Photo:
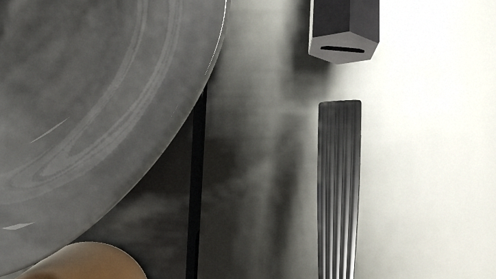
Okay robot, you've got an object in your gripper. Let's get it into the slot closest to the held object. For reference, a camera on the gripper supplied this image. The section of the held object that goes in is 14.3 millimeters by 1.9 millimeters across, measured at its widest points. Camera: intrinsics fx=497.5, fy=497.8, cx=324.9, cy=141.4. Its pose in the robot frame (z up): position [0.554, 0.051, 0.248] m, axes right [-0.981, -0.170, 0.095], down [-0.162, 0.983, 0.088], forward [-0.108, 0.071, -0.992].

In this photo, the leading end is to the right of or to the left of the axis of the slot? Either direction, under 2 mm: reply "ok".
ok

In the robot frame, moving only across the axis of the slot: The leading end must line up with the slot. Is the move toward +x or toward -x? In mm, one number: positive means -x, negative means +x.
2

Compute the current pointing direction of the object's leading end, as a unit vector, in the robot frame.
[0.09, -0.92, -0.39]

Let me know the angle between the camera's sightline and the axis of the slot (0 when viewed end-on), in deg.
63.7

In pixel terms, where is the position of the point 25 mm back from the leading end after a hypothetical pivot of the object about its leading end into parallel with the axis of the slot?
[338, 175]

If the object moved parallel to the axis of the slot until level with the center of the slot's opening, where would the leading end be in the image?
[341, 40]

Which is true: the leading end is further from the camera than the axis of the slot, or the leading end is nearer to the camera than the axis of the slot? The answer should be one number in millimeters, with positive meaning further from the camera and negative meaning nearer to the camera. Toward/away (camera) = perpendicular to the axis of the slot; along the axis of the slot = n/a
-6

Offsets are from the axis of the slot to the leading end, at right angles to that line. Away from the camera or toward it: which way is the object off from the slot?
toward

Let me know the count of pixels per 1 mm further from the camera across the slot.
1.3

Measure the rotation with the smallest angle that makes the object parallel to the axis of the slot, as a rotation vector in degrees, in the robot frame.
[-2, 0, 0]

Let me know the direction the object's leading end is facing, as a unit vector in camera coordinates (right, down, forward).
[0.03, -0.95, 0.31]

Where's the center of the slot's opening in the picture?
[342, 49]

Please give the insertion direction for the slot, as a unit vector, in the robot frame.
[0.10, -0.93, -0.35]

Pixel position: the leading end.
[340, 100]

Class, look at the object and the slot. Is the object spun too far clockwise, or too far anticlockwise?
anticlockwise

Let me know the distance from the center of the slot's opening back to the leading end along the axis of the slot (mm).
22

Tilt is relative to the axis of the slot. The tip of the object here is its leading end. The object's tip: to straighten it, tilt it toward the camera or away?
Toward, by 2.4°.

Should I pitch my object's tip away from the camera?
No.
